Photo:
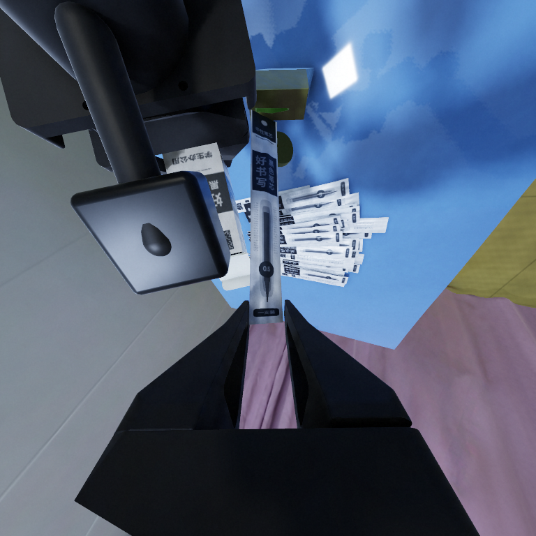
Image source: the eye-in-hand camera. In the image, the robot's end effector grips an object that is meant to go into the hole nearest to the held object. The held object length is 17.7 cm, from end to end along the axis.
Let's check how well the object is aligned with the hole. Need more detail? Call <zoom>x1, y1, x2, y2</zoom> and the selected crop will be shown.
<zoom>190, 90, 310, 210</zoom>
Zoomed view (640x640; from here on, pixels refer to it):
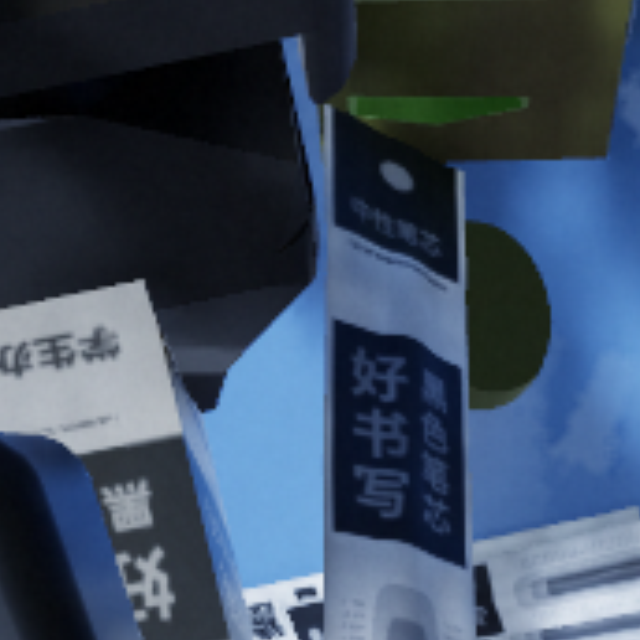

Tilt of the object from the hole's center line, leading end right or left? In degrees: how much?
right, 1 degree

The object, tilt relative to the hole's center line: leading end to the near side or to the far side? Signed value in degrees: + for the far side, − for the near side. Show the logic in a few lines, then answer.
If it were straight, the object would be seen about 31° from end-on
It's seen about 36° from end-on
Its tail end leans 36 - 31 = 5° to the far side, so its leading end points to the near side
Answer: -5
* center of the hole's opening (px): [438, 110]
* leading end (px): [396, 139]
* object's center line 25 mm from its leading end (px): [397, 262]
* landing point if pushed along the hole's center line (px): [395, 112]
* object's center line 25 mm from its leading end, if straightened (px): [398, 246]
